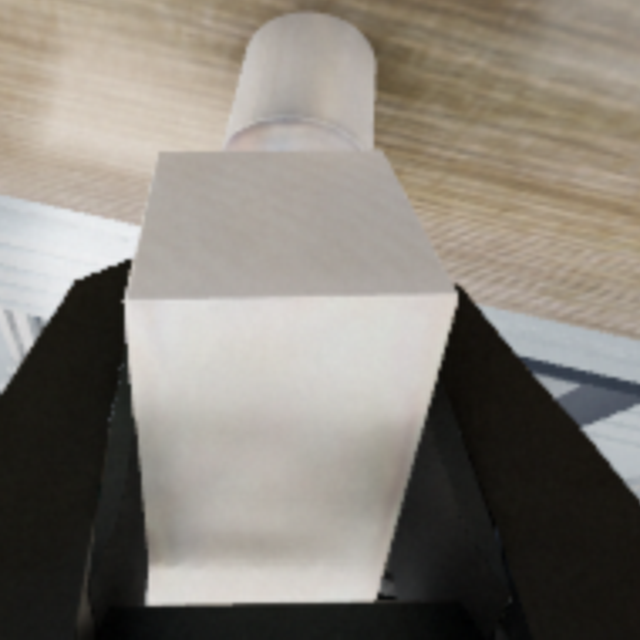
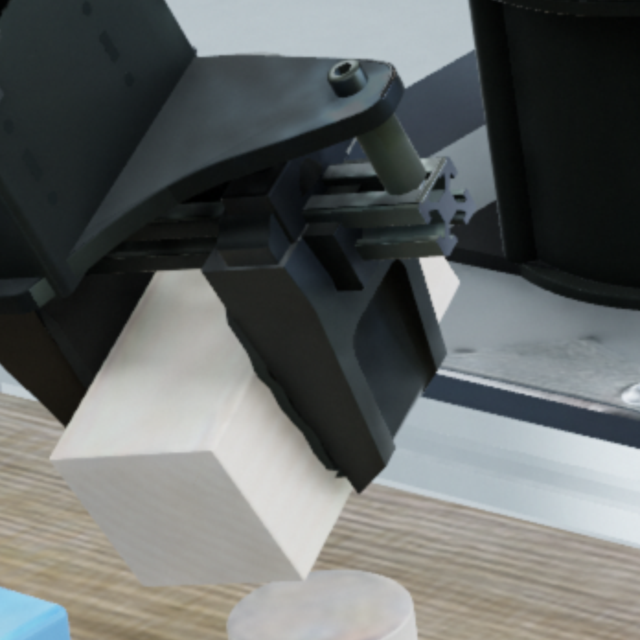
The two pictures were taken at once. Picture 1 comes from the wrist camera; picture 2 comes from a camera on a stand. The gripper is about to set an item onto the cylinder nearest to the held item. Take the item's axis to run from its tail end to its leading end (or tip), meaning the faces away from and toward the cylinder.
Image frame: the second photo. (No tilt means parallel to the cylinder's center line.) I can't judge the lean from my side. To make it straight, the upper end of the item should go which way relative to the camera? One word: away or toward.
away
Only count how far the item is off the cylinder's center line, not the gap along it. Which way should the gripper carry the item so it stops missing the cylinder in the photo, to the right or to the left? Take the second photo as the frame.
It should carry it to the left.
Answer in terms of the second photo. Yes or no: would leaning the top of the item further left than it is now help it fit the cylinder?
no
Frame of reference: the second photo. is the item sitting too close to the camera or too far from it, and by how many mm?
too close to the camera, 1.4 mm
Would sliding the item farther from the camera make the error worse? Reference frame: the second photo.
No
